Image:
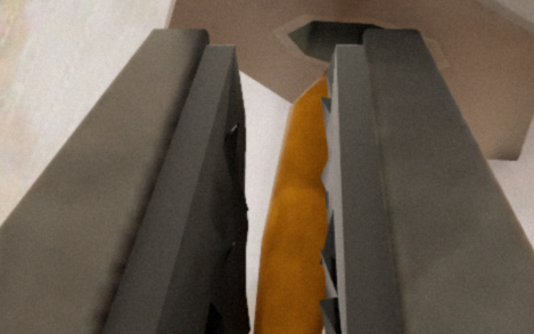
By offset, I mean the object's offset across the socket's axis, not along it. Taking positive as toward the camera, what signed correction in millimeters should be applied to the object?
+3.6 mm
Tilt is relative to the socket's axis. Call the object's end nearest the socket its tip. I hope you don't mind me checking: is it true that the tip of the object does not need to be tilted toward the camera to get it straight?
No
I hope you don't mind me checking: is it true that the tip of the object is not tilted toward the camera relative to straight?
Yes
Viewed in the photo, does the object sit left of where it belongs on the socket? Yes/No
Yes
